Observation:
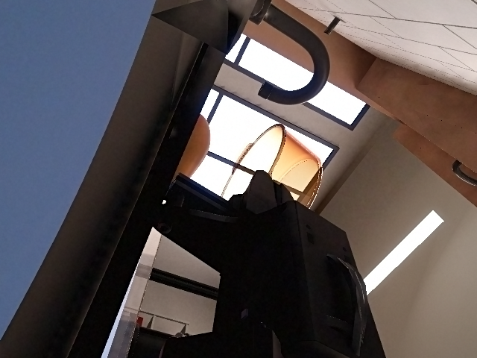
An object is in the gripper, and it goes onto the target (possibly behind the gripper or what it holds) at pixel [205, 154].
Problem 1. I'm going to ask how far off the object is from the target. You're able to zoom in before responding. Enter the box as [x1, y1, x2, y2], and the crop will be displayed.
[140, 90, 310, 260]
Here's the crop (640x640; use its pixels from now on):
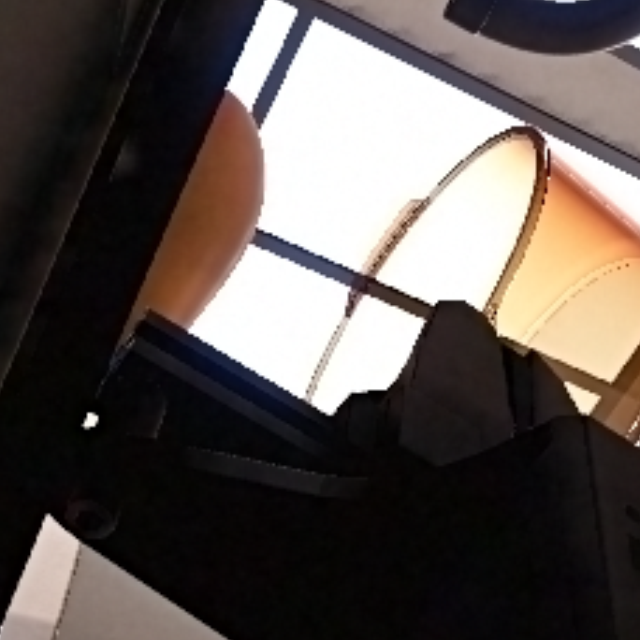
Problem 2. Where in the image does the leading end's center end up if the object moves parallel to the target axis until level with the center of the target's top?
(240, 238)
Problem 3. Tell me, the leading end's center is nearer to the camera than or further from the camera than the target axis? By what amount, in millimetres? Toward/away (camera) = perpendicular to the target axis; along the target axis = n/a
Unclear from this view: probably between 3 mm nearer and 14 mm further. A closer look or another angle would help.
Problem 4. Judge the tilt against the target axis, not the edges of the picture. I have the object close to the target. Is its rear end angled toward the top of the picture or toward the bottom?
Bottom
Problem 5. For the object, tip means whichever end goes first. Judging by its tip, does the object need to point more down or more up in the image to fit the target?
down
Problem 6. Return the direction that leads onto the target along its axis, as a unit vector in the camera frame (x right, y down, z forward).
[-0.89, -0.38, -0.25]
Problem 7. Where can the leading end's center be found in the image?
(403, 309)
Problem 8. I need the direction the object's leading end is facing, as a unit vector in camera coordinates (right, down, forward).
[-0.82, -0.51, -0.25]
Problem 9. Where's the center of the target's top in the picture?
(247, 241)
